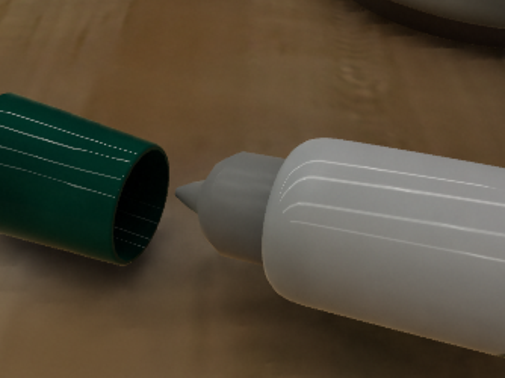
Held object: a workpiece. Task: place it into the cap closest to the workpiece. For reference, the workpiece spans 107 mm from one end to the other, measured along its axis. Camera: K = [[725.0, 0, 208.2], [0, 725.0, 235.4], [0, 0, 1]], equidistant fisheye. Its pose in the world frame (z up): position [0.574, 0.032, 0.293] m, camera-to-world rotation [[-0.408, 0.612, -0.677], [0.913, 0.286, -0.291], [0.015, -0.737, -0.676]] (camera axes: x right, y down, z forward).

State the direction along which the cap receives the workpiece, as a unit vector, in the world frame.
[0.00, -1.00, 0.00]
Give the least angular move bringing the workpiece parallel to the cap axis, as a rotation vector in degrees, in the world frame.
[-11, 0, 6]
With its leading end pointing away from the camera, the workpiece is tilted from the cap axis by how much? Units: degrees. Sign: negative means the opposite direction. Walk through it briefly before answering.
If it were straight, the workpiece would be seen about 70° from end-on
It's seen about 58° from end-on
Its back end leans 70 - 58 = 12° towards the camera, so its leading end points away from the camera
Answer: 12
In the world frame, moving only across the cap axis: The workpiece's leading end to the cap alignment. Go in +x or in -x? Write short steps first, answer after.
Move down in the image ≈ 2.7 mm, along [0.68, 0.00, -0.73]
Move away from the camera ≈ 0.8 mm, along [-0.73, 0.00, -0.68]
x: 2.7 × 0.68 + 0.8 × -0.73 = 1.3 mm
Answer: +x
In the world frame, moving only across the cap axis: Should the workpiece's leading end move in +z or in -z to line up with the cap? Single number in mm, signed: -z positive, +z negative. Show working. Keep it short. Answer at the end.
Move down in the image ≈ 2.7 mm, along [0.68, 0.00, -0.73]
Move away from the camera ≈ 0.8 mm, along [-0.73, 0.00, -0.68]
z: 2.7 × -0.73 + 0.8 × -0.68 = -2.5 mm
Answer: 2.5
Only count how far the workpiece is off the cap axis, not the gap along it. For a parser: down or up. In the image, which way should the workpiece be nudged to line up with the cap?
down
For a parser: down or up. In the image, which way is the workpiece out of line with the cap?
up
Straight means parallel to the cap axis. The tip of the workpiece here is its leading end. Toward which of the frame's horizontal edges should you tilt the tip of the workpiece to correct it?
Toward the top edge
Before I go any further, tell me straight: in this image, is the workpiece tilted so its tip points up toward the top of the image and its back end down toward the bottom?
No
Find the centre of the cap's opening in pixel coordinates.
(142, 205)
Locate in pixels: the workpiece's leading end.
(177, 192)
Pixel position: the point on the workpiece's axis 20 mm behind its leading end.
(338, 225)
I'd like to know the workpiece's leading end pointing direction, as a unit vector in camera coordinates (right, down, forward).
[-0.85, -0.20, 0.49]
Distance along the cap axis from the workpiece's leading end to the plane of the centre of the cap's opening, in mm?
4.1 mm
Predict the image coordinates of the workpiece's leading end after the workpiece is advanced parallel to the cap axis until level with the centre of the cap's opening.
(146, 182)
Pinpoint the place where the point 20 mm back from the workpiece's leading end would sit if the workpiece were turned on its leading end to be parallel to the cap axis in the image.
(343, 242)
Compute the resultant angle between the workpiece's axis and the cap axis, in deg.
13
